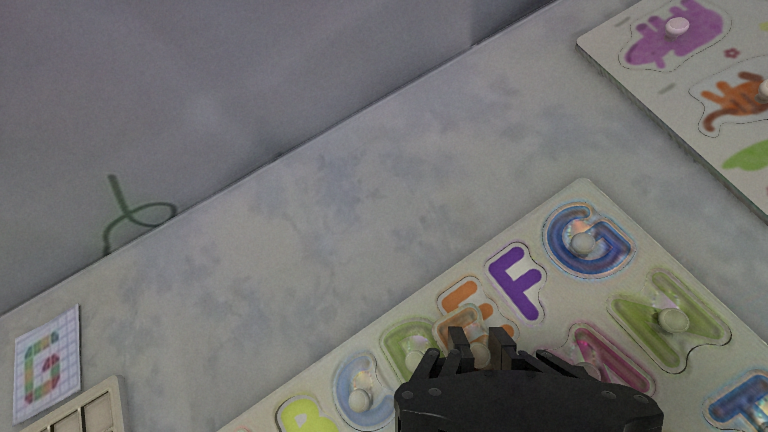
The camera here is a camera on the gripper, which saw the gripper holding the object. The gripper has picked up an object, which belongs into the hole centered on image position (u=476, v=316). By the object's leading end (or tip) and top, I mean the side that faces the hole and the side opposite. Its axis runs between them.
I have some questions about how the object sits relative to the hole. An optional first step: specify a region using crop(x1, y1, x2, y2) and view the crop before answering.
crop(320, 162, 590, 432)
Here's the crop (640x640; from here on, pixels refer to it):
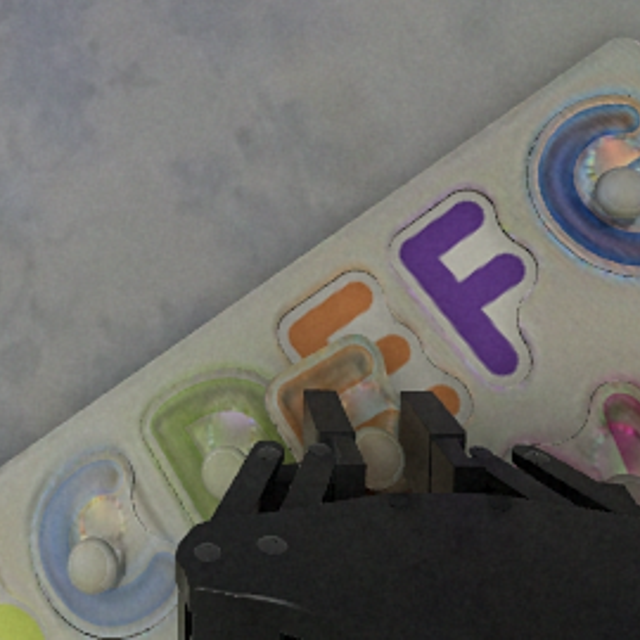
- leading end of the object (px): (364, 445)
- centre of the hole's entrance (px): (369, 366)
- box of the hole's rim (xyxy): [264, 256, 485, 487]
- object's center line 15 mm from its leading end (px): (380, 440)
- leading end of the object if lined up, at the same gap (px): (367, 361)
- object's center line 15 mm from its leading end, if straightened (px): (361, 446)
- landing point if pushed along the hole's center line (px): (367, 444)

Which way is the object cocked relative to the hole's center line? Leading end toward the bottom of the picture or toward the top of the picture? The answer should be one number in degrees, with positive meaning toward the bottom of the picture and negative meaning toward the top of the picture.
4

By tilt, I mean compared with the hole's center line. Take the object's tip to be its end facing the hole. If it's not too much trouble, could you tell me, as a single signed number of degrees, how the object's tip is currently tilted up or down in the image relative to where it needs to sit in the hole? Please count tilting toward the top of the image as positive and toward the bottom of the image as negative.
-4°

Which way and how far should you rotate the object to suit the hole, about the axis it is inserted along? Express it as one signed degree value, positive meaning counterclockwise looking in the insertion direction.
+4°

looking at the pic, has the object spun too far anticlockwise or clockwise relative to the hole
clockwise

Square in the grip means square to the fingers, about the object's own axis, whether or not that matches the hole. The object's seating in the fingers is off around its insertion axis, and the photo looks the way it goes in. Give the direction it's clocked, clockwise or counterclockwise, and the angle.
counterclockwise, 31°

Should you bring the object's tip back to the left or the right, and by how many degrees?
The right, 15°

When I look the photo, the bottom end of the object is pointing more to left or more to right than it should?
left

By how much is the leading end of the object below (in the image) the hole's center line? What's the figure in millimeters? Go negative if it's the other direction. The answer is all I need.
18.3

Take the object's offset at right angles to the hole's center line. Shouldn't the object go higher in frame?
Yes
